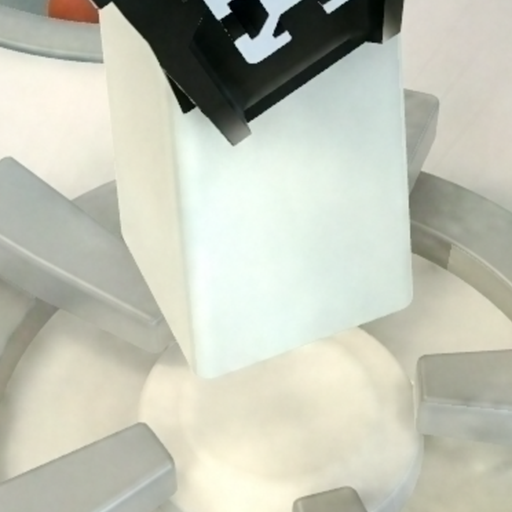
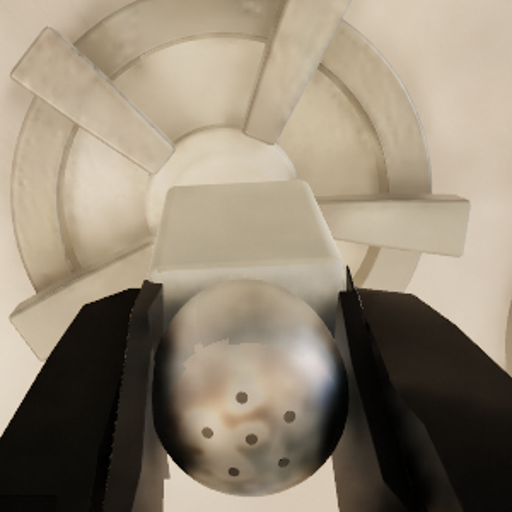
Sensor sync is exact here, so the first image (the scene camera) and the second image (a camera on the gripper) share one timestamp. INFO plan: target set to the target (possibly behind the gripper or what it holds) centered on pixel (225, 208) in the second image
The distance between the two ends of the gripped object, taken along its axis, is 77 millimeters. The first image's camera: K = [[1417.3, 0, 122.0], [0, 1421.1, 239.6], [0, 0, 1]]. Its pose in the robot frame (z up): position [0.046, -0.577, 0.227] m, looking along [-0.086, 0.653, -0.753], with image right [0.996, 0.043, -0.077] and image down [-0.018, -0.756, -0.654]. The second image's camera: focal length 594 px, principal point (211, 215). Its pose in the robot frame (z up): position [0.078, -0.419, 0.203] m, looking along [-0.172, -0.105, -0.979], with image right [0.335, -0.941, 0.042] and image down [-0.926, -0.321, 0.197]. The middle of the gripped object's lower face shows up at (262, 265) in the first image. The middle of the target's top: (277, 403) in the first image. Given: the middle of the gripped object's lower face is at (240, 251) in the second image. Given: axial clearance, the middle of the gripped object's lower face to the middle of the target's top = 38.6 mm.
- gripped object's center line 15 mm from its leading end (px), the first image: (256, 192)
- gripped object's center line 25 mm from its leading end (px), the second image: (243, 287)
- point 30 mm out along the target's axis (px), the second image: (233, 230)
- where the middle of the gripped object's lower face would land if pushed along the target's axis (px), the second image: (228, 218)
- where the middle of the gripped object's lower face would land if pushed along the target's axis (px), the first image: (262, 413)
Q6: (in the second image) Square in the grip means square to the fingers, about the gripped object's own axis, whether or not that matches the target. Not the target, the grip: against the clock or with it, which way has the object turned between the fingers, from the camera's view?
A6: against
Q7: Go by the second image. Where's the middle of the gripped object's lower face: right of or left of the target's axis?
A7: right
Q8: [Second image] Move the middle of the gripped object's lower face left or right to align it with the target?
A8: left
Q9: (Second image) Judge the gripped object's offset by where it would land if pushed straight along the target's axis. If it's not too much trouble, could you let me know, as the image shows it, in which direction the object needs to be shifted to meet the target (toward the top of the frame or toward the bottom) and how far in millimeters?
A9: Toward the top of the frame, 3.1 mm
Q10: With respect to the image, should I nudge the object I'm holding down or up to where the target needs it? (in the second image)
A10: up
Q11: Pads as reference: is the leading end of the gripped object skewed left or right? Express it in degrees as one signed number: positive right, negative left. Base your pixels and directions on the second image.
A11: -1
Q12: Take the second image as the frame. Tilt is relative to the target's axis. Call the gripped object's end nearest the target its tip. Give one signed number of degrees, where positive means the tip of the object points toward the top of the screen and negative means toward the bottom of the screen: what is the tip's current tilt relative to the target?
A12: 2
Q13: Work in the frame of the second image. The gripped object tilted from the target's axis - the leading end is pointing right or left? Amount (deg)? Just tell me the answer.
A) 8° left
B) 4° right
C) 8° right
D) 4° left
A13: B
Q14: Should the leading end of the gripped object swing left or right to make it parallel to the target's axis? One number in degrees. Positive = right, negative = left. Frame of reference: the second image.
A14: -4
